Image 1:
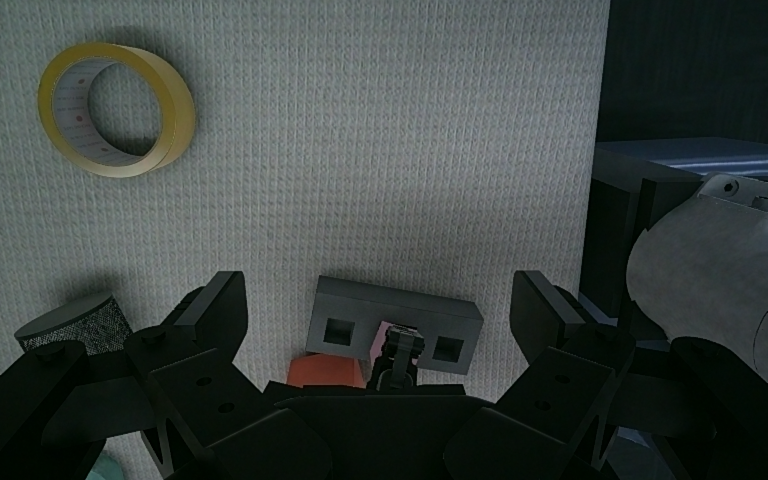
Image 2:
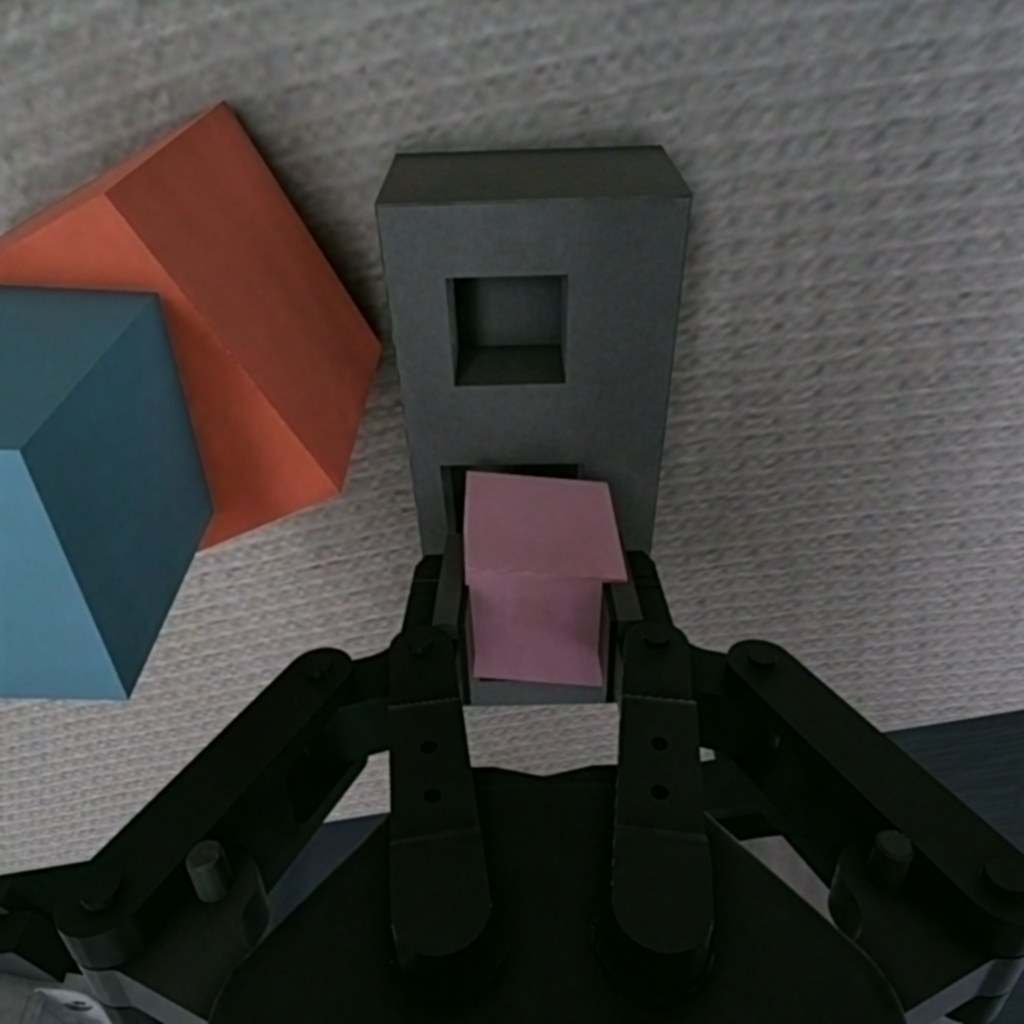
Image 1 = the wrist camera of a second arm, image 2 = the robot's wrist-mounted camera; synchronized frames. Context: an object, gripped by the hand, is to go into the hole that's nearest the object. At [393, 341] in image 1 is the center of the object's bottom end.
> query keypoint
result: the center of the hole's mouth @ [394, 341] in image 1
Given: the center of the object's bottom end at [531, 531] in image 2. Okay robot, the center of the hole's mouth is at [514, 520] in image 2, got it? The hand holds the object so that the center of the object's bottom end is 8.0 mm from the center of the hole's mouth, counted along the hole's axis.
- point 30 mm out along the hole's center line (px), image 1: [397, 358]
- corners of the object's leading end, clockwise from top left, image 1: [381, 320], [417, 330], [404, 361], [369, 351]
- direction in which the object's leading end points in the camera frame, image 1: [-0.05, -0.32, 0.95]
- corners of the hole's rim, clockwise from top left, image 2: [439, 465], [585, 461], [581, 569], [451, 572]
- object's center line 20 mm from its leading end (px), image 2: [533, 585]
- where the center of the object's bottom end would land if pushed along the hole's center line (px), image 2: [530, 512]
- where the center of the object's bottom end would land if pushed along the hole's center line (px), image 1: [392, 336]

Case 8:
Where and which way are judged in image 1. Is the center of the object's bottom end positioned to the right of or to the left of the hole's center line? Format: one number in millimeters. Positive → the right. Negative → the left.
-1.1

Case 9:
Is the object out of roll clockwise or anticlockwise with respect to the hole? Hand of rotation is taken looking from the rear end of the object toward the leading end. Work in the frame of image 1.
clockwise

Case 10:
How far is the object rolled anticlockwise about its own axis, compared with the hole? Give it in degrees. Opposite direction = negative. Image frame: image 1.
-7

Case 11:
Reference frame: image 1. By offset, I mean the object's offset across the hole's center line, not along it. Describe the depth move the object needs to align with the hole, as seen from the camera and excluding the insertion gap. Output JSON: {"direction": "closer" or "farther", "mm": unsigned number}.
{"direction": "farther", "mm": 5.0}

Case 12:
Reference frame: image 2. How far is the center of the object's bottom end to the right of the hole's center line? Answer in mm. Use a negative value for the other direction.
4.3

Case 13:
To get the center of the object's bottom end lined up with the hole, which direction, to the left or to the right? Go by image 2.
left
